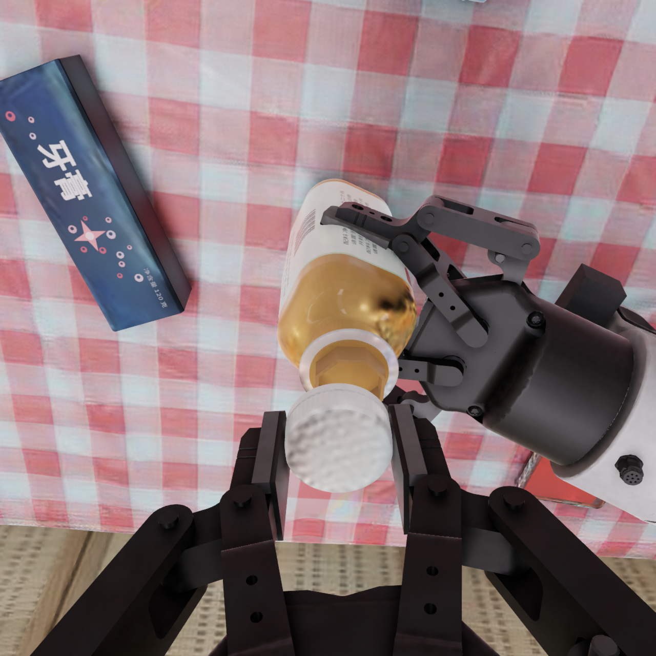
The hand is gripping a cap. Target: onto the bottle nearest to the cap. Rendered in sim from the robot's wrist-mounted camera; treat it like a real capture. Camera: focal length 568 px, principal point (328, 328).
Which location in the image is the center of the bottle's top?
(349, 388)
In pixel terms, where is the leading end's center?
(337, 427)
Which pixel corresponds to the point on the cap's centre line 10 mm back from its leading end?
(338, 445)
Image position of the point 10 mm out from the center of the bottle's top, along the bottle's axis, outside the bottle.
(350, 404)
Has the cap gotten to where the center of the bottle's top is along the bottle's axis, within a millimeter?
No
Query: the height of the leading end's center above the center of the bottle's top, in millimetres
36.1 mm
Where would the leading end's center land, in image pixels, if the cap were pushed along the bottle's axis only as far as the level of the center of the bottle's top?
(336, 365)
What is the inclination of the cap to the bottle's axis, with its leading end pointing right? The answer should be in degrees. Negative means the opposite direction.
-1
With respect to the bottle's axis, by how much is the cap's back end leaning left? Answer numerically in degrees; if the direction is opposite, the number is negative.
-1
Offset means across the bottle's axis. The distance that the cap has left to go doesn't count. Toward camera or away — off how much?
11.7 mm toward the camera.
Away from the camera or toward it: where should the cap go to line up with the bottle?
Away from it
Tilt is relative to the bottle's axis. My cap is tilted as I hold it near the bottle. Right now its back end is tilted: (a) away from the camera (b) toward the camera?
b
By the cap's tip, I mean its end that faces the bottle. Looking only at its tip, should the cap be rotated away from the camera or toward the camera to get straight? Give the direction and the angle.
Toward the camera, 6°
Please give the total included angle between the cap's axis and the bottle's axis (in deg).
6°
